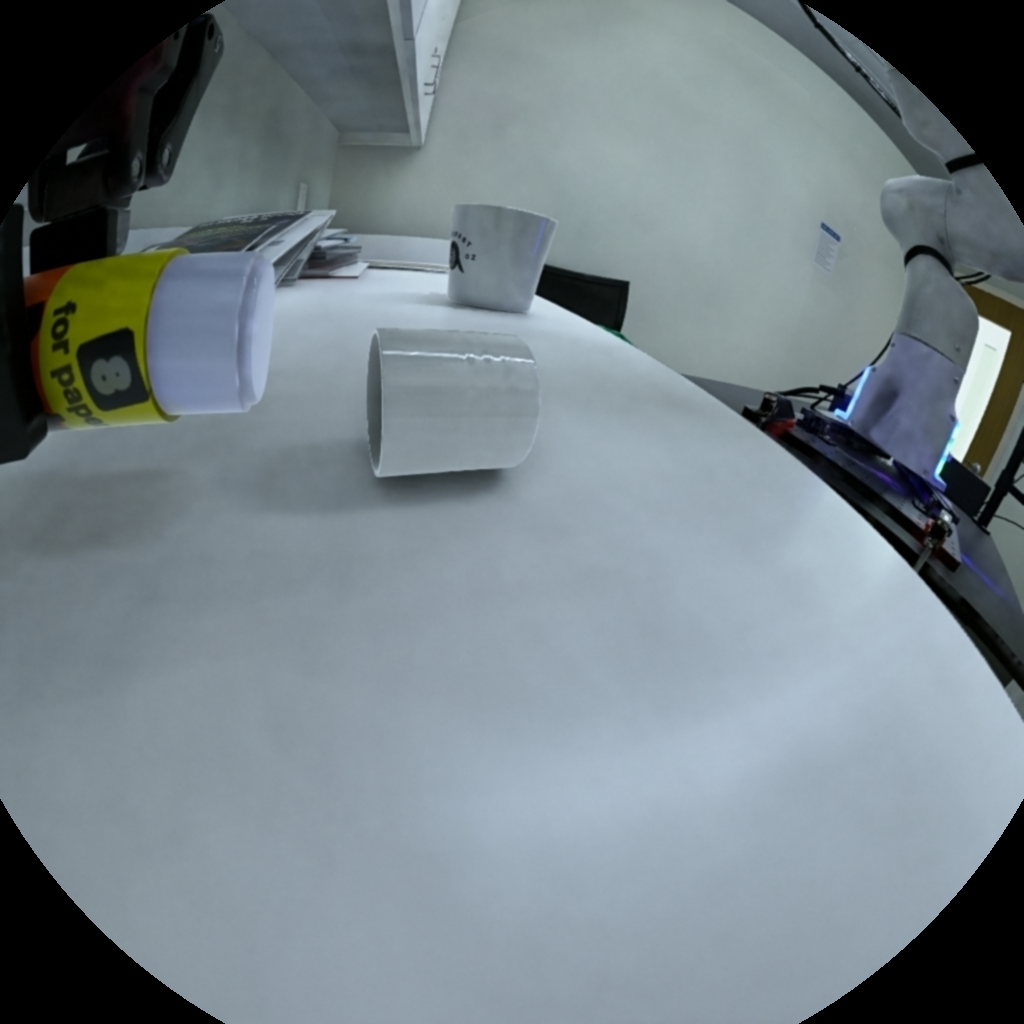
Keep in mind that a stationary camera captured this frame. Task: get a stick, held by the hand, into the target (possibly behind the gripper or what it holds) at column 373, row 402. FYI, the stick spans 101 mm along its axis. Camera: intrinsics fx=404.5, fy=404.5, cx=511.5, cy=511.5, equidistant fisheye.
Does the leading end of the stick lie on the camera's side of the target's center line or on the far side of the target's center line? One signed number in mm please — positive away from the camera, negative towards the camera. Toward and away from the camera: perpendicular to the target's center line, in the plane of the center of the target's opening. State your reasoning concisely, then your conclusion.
Leading end at (264, 331), target at (373, 402)
Gap along the axis ≈ 20.0 mm
Pushed straight in, it lands at (379, 326)
Its miss has a component of 5.1 px towards the camera
Scale that way ≈ 0.62 px/mm
Offset = 5.1 / 0.62 = 8.2 mm
Answer: -8.2
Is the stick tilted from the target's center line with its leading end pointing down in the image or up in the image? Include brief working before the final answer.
Leading end at (264, 331)
30 mm back along its center line: (110, 341)
If it were straight, that would be at (110, 354)
The difference has a component of 13.1 px up in the image
At about 5.74 px/mm, that's 13.1 / 5.74 = 2.3 mm
Its rear end leans asin(2.3 / 30) = 4° that way, so its leading end points down in the image
Answer: Down
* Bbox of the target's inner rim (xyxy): [366, 332, 382, 471]
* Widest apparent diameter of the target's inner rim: 139 px
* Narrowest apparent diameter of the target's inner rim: 15 px
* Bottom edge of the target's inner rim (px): (374, 470)
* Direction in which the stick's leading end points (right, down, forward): [0.89, -0.03, 0.46]
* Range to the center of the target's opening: 8.0 cm
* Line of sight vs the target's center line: 84°
